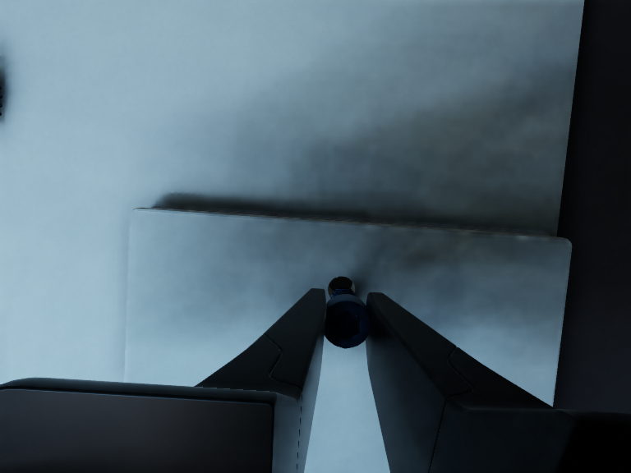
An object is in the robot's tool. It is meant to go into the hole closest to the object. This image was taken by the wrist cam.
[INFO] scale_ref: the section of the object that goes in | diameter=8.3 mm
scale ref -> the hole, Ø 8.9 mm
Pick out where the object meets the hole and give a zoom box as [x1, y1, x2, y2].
[290, 250, 390, 350]
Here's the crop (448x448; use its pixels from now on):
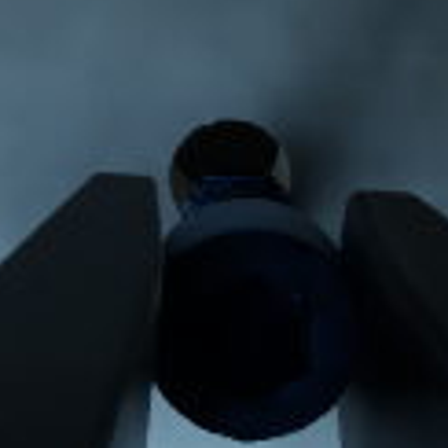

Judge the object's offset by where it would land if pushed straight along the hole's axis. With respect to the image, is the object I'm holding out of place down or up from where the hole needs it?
down

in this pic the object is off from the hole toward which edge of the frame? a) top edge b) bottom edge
b

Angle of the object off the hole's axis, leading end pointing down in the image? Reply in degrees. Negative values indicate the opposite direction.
-0.7
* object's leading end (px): (237, 218)
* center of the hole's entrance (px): (230, 178)
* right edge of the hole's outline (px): (289, 179)
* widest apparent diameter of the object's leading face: 112 px
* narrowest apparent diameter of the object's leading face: 108 px
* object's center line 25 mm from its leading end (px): (250, 320)
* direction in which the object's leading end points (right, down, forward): [0.04, -0.08, 1.00]
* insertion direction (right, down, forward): [0.04, -0.07, 1.00]
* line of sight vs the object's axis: 14.1 degrees

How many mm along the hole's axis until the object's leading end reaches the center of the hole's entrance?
Can't tell exactly when looking along the axis: probably 0 to 15 mm. A side view would help.
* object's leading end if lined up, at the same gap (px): (230, 185)
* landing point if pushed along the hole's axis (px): (236, 211)
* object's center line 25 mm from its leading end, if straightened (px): (250, 315)
